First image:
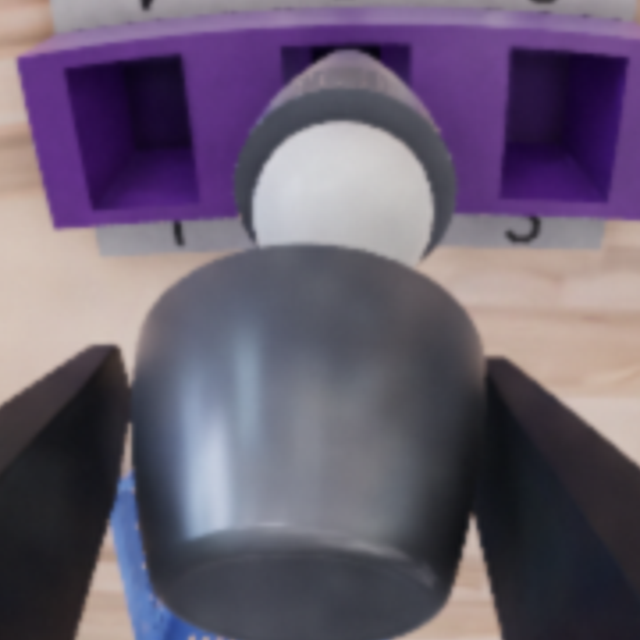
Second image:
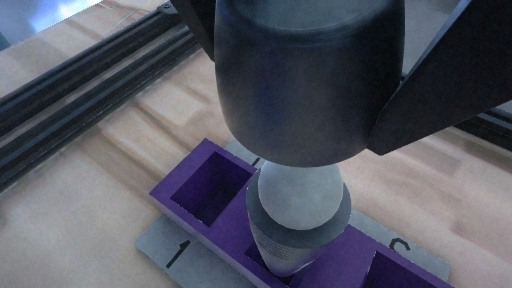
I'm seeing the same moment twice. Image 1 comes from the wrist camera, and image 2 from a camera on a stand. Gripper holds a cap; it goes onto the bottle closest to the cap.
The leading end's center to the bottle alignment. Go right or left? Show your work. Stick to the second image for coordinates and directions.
Leading end at (303, 89), bottle at (304, 163)
Gap along the axis ≈ 33.1 mm
Pushed straight on, it lands at (293, 158)
Its miss has a component of 11.3 px left
Scale that way ≈ 2.83 px/mm
Offset = 11.3 / 2.83 = 4.0 mm
Answer: Right
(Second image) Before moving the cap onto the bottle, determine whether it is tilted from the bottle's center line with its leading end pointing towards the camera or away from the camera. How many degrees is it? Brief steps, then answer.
If it were straight, the cap would be seen about 47° from end-on
It's seen about 38° from end-on
Its tail end leans 47 - 38 = 9° towards the camera, so its leading end points away from the camera
Answer: Away, 9 degrees
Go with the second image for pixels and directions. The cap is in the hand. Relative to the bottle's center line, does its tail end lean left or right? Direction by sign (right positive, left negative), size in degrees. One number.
-4
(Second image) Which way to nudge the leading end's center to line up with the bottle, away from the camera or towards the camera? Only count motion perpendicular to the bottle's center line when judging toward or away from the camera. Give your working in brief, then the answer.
The second image: leading end at (303, 89), bottle at (304, 163)
The first image: leading end at (309, 379), bottle at (342, 252)
Let g be the gap along the axis, d the offset away from the second image's camera, and s the offset to the right in the second image
s ≈ -4.0 mm
In the second image it looks 19.1 mm out along the axis: 0.55 g + 0.84 d + 0.03 s = 19.1
In the first image it looks 16.2 mm out along the axis: 0.48 g - 0.81 d - 0.35 s = 16.2
Solving: g = 33.0 mm, d = 1.3 mm
Answer: Towards
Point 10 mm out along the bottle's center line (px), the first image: (342, 283)
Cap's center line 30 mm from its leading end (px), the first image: (300, 598)
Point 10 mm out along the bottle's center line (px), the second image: (307, 146)
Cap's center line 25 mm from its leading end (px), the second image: (305, 6)
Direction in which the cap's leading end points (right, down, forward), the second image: [0.13, 0.46, 0.88]
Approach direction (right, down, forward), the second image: [0.03, 0.59, 0.81]
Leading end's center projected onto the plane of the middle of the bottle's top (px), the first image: (317, 255)
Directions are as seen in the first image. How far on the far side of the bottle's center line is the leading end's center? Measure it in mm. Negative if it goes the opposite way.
0.6
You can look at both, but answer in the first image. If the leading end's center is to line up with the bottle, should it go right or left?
Right
